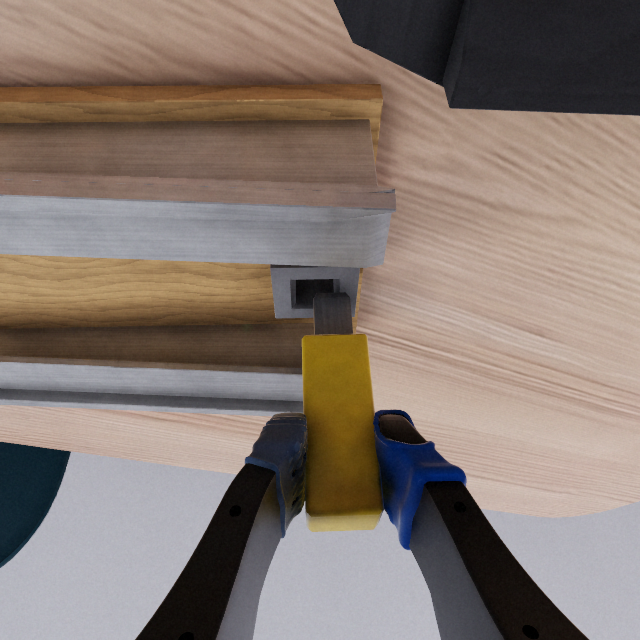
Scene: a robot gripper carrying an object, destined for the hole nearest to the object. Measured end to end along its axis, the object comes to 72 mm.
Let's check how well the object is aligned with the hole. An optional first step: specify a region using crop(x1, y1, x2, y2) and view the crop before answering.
crop(260, 240, 440, 420)
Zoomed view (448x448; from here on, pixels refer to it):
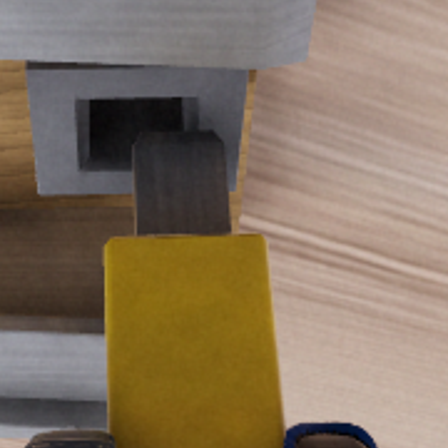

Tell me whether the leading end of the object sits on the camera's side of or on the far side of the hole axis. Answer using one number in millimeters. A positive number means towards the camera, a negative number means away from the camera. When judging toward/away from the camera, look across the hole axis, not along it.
-3.4

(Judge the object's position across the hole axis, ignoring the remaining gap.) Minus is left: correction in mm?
-5.2 mm

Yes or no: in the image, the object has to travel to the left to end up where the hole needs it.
Yes

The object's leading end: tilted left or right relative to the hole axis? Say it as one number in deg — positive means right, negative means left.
-1
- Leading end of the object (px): x=176, y=150
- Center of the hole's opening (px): x=137, y=135
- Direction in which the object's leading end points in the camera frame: [-0.04, -0.84, 0.54]
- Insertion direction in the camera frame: [-0.03, -0.83, 0.56]
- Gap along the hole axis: 0.3 mm
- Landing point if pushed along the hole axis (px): x=176, y=149
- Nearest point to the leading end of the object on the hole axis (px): x=137, y=137
